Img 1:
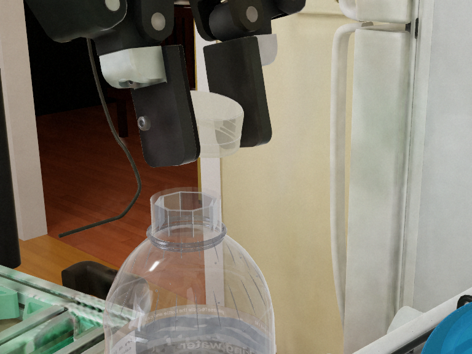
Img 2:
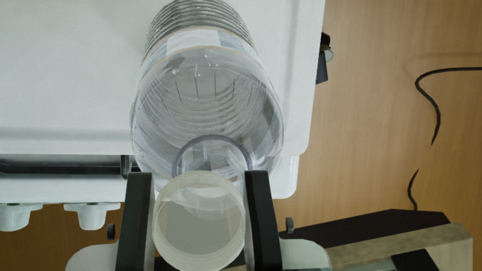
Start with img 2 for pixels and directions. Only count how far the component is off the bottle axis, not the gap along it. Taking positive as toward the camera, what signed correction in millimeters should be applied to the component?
-2.5 mm
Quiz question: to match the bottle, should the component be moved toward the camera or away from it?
Away from it
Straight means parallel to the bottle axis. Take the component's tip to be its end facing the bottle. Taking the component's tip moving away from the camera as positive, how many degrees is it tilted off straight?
13°
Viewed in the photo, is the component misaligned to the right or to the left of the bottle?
Left
